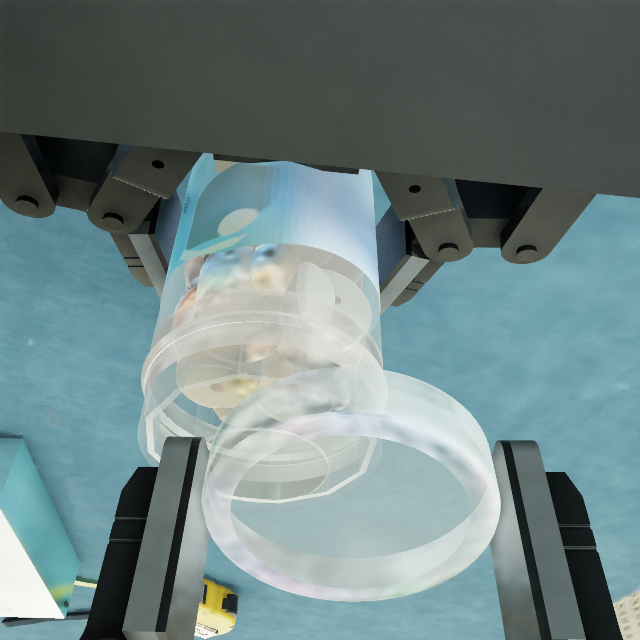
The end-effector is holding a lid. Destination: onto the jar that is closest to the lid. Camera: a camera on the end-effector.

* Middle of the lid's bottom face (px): [349, 474]
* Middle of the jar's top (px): [257, 447]
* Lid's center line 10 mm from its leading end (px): [349, 515]
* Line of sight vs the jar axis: 57°
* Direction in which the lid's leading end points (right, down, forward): [0.04, -0.59, 0.81]
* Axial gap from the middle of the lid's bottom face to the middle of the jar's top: 9.0 mm
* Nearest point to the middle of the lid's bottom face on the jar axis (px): [254, 485]
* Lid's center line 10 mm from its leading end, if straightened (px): [350, 520]
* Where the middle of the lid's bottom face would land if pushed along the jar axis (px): [348, 435]

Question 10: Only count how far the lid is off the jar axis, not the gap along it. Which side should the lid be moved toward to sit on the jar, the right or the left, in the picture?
left

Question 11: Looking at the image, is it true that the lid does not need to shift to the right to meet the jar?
Yes

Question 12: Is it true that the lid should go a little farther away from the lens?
Yes

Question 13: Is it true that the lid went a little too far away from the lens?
No

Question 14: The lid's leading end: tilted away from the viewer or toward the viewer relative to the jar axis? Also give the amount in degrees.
Away, 10°

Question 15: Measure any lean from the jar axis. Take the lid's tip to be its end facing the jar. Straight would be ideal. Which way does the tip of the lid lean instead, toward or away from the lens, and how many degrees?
Away from the lens, 10°

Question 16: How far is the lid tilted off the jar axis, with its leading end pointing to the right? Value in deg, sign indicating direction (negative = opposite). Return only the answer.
+2

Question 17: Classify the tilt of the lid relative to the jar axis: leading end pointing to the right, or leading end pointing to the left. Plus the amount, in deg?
Right, 2°
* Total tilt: 10°
